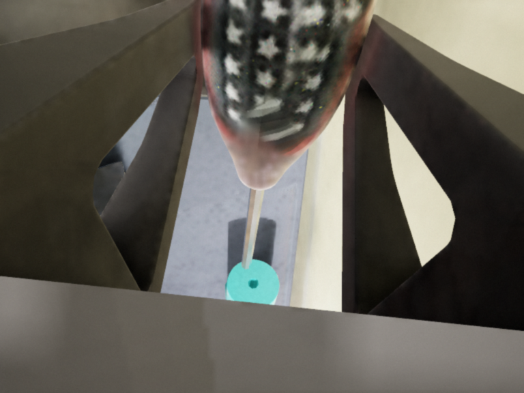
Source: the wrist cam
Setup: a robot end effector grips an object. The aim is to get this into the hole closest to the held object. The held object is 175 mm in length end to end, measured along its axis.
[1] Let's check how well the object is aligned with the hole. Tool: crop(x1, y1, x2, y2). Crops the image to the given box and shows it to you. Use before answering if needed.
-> crop(180, 220, 280, 320)
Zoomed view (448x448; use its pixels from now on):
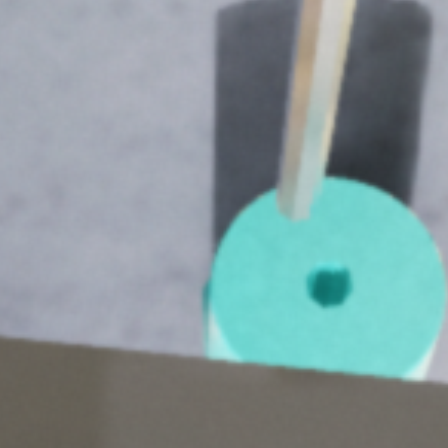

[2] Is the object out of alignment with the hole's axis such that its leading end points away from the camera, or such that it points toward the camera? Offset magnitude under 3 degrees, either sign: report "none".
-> Away

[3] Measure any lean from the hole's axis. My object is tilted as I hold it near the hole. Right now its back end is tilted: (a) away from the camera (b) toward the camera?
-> b

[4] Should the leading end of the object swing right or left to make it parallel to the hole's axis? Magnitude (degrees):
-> Right, 1 degree

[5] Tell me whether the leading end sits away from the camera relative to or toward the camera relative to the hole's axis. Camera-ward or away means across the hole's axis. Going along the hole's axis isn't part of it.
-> Toward

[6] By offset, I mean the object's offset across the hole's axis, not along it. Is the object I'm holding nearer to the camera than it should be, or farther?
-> It's nearer than it should be.
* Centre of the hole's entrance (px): (329, 284)
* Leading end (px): (297, 204)
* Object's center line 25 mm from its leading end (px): (309, 119)
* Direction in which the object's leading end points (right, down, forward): [-0.09, 0.51, 0.85]
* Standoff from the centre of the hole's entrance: 26.8 mm
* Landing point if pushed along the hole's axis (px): (286, 289)
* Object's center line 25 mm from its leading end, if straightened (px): (309, 105)
